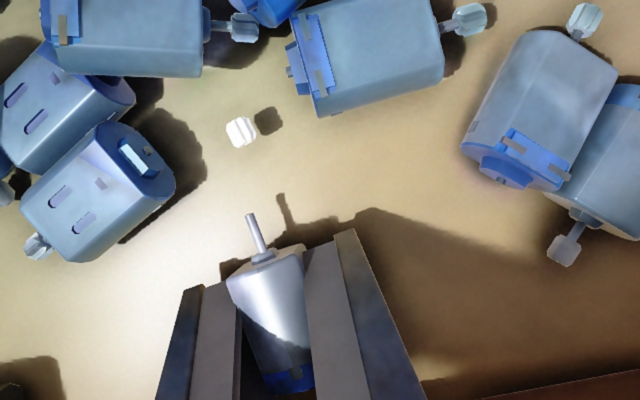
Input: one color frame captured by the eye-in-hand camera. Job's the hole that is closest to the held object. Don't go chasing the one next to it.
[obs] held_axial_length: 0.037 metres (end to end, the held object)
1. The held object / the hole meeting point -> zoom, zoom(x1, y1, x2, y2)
zoom(110, 110, 400, 400)
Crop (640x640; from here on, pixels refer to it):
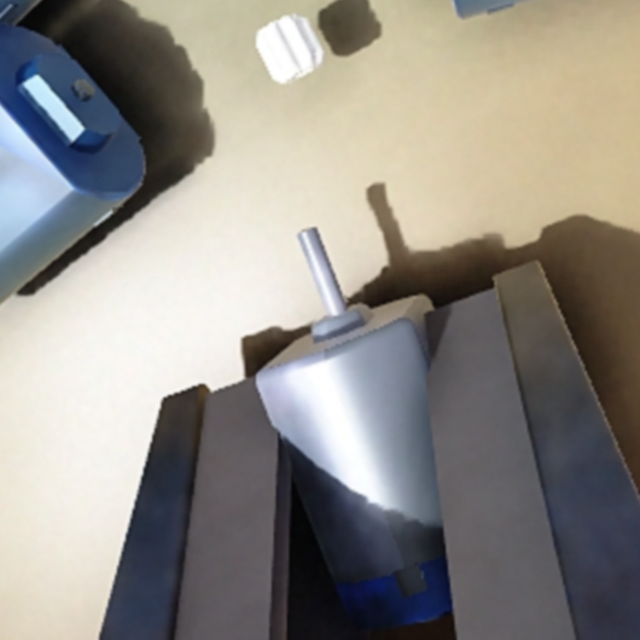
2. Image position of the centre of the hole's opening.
[302, 73]
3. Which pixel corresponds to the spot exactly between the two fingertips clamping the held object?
[390, 424]
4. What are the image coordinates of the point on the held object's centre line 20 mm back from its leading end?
[385, 434]
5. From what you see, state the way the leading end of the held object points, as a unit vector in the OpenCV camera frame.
[-0.36, -0.93, -0.03]
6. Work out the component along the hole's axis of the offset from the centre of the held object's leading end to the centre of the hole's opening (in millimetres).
12.6
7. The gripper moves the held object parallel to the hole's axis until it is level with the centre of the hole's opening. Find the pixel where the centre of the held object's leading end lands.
[240, 103]
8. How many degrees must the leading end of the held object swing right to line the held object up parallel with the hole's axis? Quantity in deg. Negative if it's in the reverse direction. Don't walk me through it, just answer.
-6
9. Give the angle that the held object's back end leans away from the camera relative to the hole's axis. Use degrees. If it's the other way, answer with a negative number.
1
